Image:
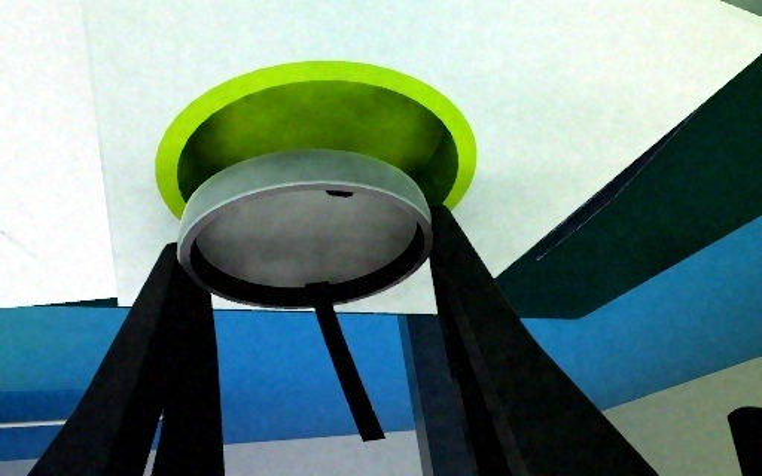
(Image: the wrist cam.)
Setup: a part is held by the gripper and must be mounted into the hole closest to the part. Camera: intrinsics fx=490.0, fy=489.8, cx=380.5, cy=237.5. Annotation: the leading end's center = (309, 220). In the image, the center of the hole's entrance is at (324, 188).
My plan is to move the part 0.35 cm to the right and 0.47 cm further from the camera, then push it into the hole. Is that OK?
No. That move goes the wrong way. Shift the part 0.35 cm to the right and 0.47 cm nearer to the camera. Then guide it straight in.
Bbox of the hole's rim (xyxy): [177, 80, 458, 255]
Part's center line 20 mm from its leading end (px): (316, 312)
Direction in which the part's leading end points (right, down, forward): [-0.14, -0.85, 0.51]
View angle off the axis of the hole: 53°
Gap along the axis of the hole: 0.42 cm
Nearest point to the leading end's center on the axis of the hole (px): (325, 205)
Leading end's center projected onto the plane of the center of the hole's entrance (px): (307, 203)
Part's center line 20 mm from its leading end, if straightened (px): (315, 312)
